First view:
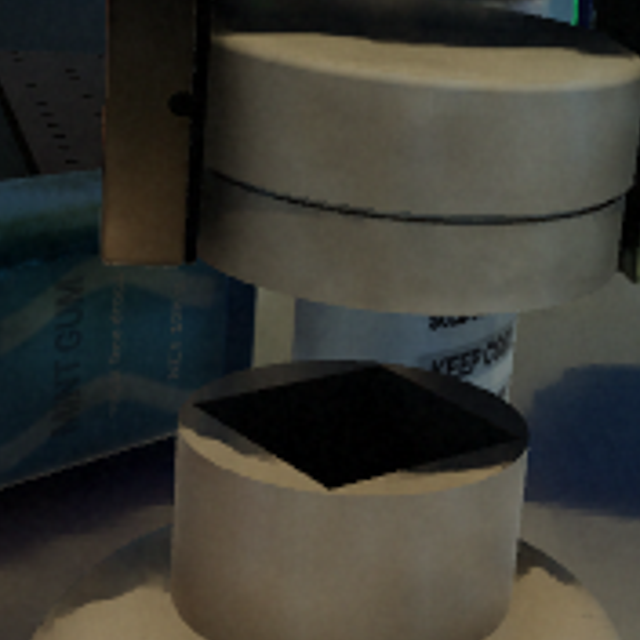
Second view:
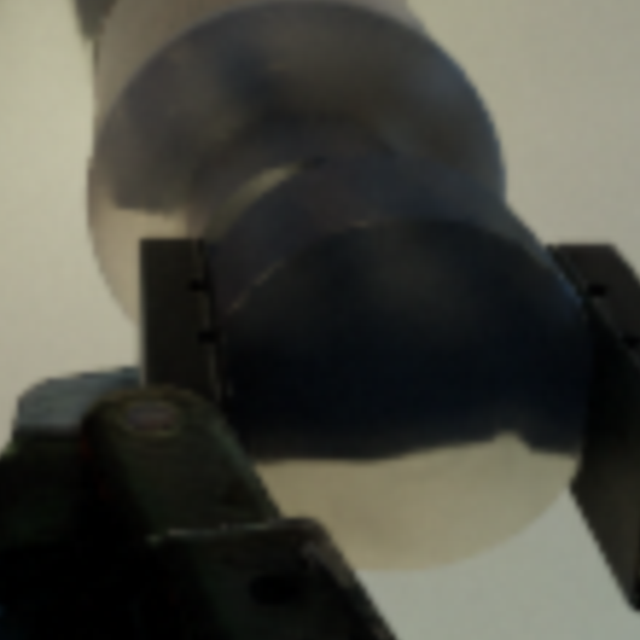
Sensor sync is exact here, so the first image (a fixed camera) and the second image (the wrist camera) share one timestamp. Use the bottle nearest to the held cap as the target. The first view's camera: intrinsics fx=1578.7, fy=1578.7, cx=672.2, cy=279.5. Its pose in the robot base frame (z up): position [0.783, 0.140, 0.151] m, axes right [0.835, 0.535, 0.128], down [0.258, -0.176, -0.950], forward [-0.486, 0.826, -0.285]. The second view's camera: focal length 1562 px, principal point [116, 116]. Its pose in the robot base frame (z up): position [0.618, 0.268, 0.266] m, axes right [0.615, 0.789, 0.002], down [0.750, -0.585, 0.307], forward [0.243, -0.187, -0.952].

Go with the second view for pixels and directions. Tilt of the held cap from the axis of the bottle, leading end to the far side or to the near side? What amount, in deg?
near side, 1 deg
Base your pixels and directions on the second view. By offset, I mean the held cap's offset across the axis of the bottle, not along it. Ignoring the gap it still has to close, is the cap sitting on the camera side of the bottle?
Yes
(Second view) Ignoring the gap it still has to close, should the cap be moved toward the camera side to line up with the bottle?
No
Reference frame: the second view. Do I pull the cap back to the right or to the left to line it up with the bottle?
left
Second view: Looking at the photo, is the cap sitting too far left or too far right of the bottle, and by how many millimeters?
Too far right, 4.3 mm
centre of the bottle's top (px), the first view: [357, 421]
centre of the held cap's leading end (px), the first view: [405, 240]
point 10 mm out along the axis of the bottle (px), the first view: [365, 316]
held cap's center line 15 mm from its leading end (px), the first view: [418, 76]
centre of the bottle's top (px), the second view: [320, 281]
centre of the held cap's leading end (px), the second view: [372, 317]
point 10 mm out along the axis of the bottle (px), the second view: [331, 317]
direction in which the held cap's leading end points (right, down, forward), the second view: [0.00, -0.33, 0.95]
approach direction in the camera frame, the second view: [0.00, -0.31, 0.95]
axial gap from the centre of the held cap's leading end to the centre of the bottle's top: 16.2 mm
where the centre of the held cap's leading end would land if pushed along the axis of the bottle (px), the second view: [350, 259]
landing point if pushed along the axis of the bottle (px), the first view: [391, 408]
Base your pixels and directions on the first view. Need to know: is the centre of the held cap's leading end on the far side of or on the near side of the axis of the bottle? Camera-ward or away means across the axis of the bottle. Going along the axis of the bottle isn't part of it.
far side
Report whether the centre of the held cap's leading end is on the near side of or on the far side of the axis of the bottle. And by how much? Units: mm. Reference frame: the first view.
far side, 3.6 mm
